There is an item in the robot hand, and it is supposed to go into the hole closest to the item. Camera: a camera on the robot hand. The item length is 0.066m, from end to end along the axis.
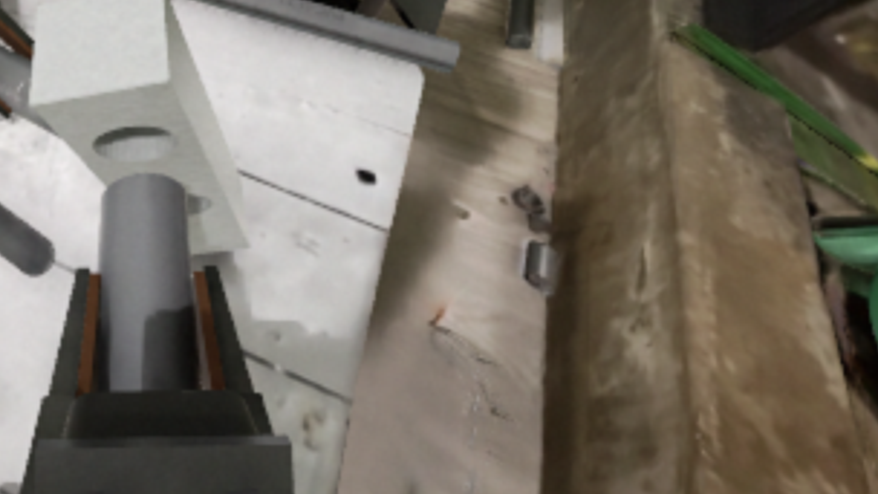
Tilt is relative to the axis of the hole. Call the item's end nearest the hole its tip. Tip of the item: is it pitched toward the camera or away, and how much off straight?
Away, 15°
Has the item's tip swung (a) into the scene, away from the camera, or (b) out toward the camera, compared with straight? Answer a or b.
a
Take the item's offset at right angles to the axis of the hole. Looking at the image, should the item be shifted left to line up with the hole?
Yes
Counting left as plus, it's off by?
-2.2 mm
